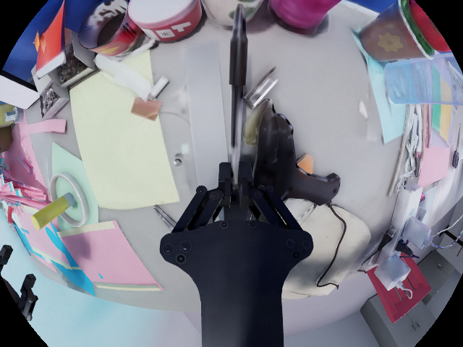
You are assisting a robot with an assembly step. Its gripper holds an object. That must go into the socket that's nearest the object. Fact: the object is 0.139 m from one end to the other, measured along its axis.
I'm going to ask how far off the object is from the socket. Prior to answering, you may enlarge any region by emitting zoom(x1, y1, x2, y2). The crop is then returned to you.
zoom(170, 140, 270, 240)
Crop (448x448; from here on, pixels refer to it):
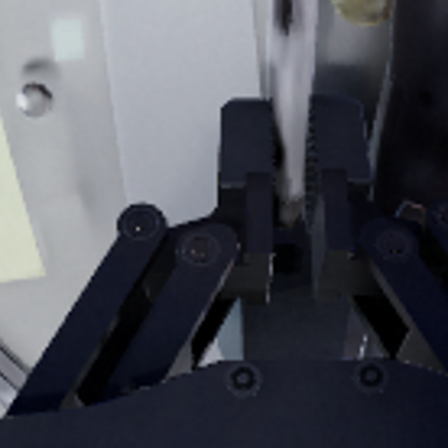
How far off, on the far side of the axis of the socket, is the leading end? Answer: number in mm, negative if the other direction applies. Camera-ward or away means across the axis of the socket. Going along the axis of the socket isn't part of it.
3
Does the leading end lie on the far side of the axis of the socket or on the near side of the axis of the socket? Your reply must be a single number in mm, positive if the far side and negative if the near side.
3
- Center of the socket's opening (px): (285, 258)
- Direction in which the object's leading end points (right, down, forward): [-0.02, 0.79, 0.61]
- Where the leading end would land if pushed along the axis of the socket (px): (283, 247)
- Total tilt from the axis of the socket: 0°
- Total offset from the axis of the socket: 3 mm
